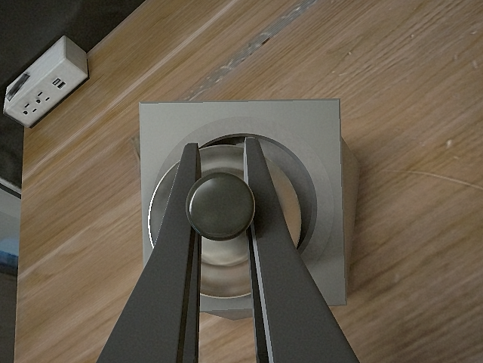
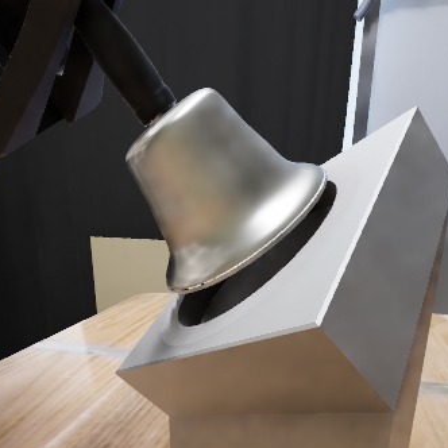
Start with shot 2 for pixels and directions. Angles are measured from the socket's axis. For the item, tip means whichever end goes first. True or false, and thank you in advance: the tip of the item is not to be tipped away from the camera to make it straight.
True
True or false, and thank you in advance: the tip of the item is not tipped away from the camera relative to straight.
False
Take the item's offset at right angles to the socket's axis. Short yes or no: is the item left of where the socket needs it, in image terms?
No
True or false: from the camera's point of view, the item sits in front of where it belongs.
False
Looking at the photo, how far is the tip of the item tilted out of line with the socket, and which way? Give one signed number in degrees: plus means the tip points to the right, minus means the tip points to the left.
-5°
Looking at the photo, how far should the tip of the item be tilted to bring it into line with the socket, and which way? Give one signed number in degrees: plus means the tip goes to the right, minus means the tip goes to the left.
5°
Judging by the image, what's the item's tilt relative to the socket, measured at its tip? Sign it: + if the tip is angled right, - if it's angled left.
-5°
